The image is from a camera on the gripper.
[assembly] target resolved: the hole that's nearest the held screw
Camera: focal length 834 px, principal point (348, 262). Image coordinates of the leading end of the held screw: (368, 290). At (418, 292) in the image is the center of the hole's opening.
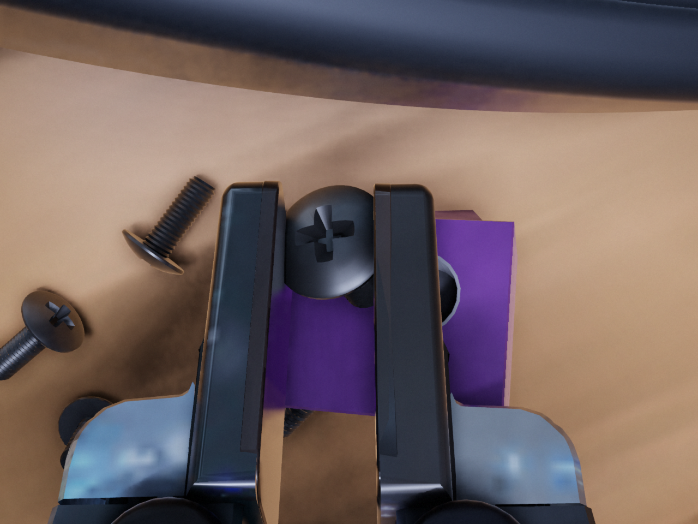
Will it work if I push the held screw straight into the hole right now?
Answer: Not yet. Tilt the held screw's back end 6° to the right and 13° toward the bottom of the picture, pivoting on its leading end. Shift the held screw 6 mm to the right. Then push it straight in.
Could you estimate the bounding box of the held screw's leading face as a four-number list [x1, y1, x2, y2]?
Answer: [347, 269, 390, 311]
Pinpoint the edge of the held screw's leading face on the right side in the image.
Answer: (390, 288)
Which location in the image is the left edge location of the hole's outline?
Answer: (380, 293)
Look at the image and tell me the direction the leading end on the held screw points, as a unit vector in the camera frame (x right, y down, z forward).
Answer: [0.31, 0.40, 0.86]
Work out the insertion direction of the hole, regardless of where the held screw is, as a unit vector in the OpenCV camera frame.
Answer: [0.21, 0.18, 0.96]
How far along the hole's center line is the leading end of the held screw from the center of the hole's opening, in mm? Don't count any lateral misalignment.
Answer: Hard to tell from nearly end-on: roughly 0 to 13 mm. A side view would help.
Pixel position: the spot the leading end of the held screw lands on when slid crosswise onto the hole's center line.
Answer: (414, 288)
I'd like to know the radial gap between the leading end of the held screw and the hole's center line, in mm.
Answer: 6
